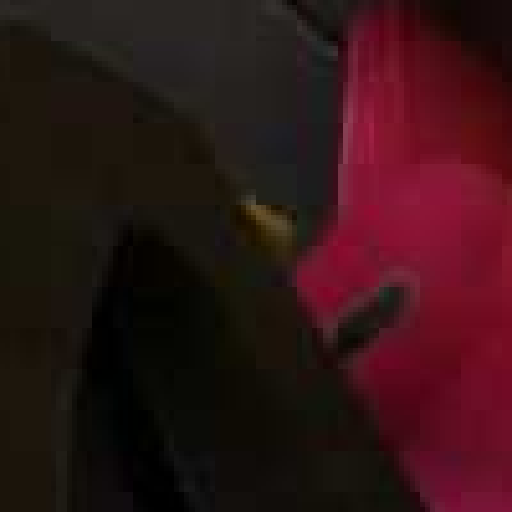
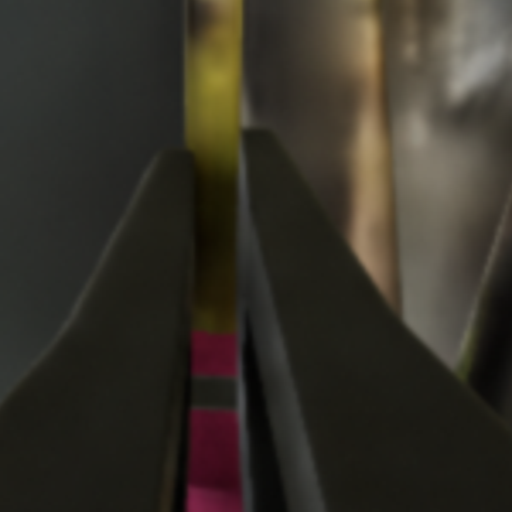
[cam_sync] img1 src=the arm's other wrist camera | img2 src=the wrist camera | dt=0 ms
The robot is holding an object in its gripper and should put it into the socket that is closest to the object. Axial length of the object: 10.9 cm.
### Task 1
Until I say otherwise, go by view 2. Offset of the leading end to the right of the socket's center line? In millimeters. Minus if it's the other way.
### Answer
-0.3
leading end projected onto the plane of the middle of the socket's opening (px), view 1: (366, 326)
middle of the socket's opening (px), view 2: (214, 392)
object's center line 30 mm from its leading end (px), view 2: (219, 61)
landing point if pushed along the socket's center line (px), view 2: (212, 394)

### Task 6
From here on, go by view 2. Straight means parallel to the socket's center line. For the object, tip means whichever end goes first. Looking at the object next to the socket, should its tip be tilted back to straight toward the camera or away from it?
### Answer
Its tip should be tilted back toward the camera.

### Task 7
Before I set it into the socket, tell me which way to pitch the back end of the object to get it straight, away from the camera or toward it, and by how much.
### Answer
Away from the camera by 3°
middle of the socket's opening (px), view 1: (370, 321)
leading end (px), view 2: (213, 325)
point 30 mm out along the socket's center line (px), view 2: (221, 129)
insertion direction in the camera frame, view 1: [0.70, 0.56, 0.43]
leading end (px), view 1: (265, 257)
